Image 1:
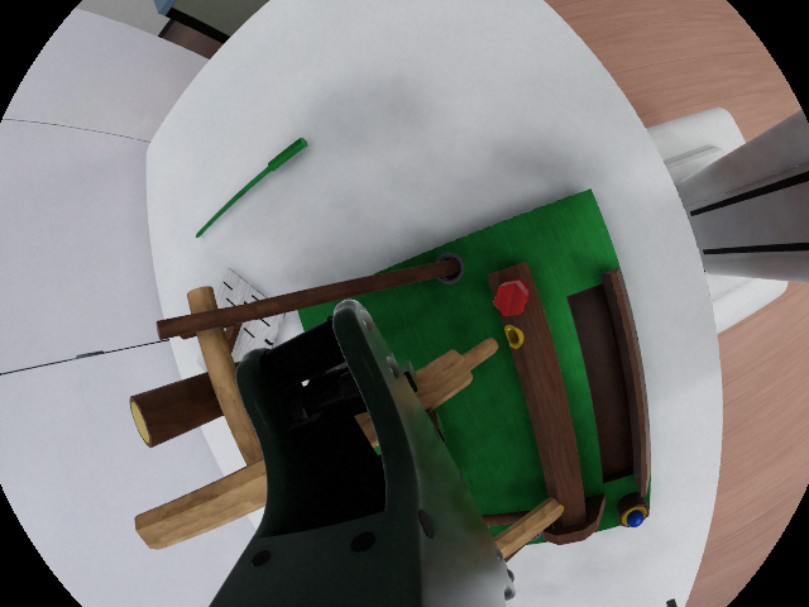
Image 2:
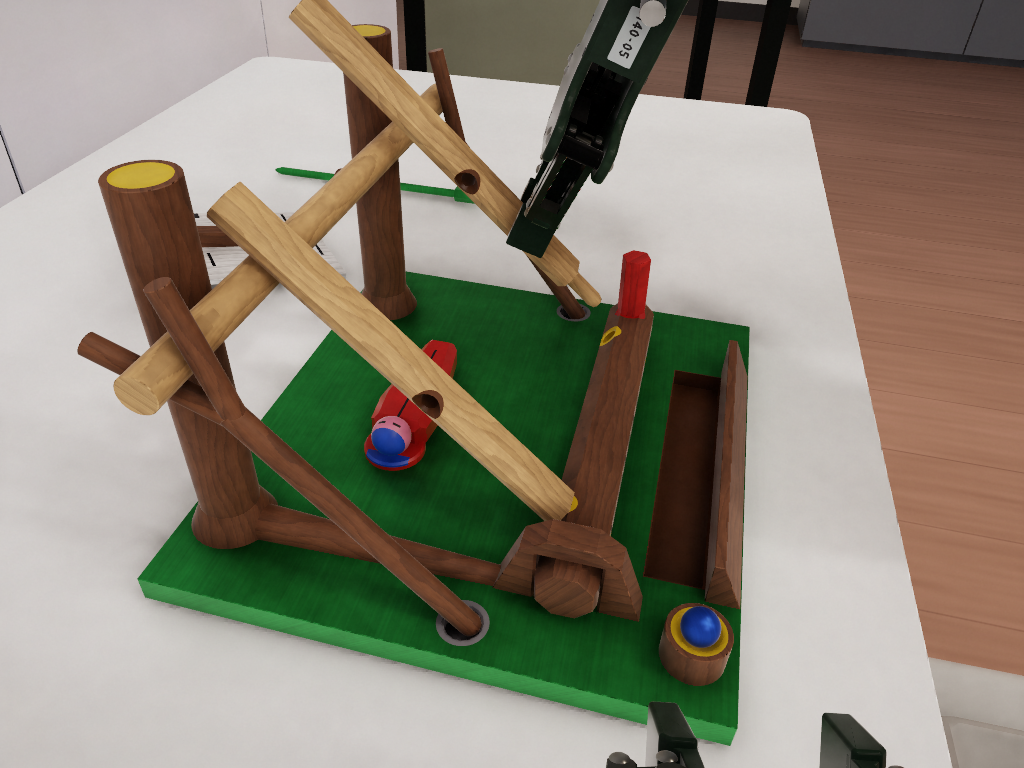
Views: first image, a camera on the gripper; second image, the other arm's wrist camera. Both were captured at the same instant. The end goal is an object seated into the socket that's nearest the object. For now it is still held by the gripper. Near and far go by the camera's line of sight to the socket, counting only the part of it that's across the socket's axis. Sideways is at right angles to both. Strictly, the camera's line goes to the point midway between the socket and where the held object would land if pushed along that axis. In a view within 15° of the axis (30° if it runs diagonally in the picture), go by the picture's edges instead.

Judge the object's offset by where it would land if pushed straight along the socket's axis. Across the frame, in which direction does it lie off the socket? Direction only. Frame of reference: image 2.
right
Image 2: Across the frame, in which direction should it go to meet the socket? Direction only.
left
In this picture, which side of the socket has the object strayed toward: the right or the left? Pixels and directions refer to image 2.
It has strayed toward the right.
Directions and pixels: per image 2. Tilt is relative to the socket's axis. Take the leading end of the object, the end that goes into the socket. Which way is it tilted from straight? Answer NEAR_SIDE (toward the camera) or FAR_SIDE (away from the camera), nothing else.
FAR_SIDE
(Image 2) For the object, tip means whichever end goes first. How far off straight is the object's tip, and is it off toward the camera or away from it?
8°, away from the camera
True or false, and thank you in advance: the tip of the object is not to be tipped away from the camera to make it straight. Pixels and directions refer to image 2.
True
